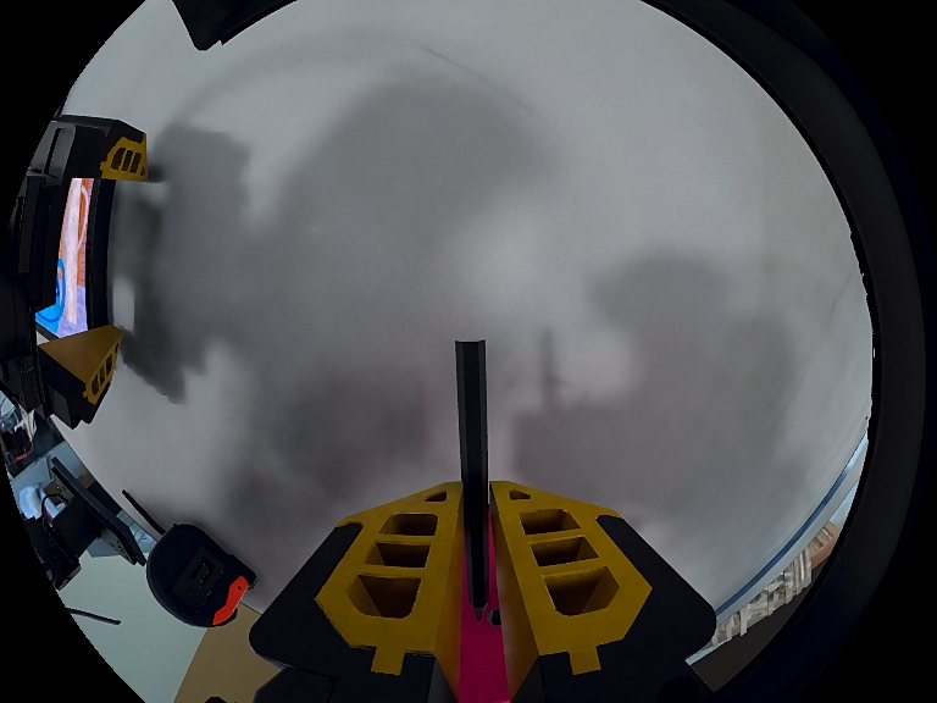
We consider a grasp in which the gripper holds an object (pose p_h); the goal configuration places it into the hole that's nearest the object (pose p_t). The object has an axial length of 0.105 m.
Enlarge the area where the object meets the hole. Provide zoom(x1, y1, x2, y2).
zoom(410, 540, 540, 670)
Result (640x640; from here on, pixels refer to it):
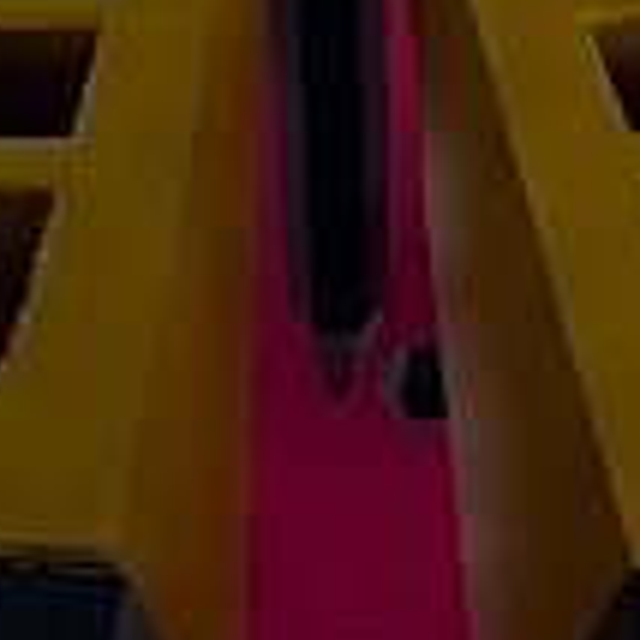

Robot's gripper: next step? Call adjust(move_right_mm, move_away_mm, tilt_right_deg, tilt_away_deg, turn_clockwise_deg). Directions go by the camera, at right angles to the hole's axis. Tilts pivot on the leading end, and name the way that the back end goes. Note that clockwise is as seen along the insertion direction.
adjust(7.5, 4.0, 1, -9, 0)

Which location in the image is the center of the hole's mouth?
(436, 381)

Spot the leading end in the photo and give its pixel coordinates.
(340, 396)

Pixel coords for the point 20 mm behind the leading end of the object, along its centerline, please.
(335, 244)

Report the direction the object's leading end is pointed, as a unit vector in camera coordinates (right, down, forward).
[0.04, 0.99, 0.14]

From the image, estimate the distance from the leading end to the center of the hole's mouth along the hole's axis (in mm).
4.8

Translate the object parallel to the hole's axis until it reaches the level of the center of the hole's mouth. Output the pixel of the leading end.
(340, 419)

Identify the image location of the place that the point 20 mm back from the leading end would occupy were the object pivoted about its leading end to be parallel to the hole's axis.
(339, 279)

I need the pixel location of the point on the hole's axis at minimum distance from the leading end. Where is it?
(439, 357)
